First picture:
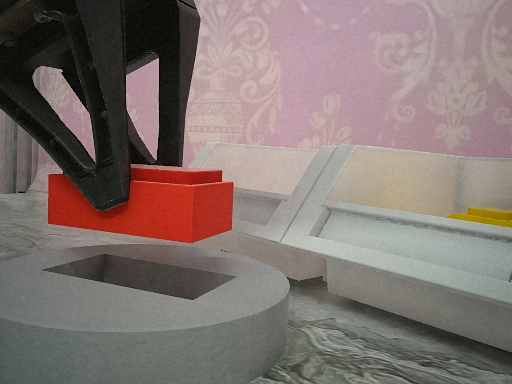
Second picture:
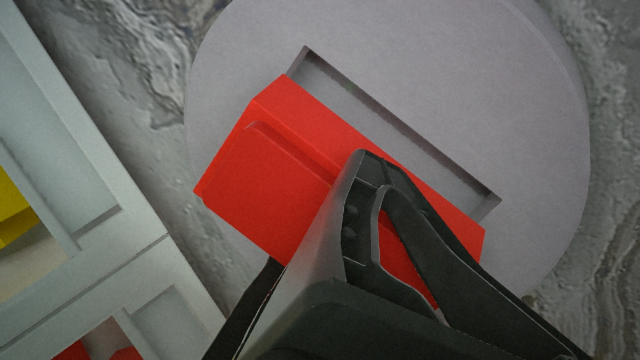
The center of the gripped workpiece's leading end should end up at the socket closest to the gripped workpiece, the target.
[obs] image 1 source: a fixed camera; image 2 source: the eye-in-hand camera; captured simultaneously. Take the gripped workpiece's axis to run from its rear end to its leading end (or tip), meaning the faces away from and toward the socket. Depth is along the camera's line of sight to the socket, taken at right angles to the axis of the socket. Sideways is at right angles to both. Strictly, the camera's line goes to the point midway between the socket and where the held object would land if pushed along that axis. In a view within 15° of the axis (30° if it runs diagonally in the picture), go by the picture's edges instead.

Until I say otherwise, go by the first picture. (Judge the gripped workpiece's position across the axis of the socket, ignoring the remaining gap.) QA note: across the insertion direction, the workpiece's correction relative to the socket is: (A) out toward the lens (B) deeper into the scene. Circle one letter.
B
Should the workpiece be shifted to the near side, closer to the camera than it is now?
No
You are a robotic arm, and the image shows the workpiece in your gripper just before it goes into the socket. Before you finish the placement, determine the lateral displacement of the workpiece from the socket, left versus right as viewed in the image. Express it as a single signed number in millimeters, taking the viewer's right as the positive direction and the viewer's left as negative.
-0.7 mm
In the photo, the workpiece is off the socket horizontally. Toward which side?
The left side
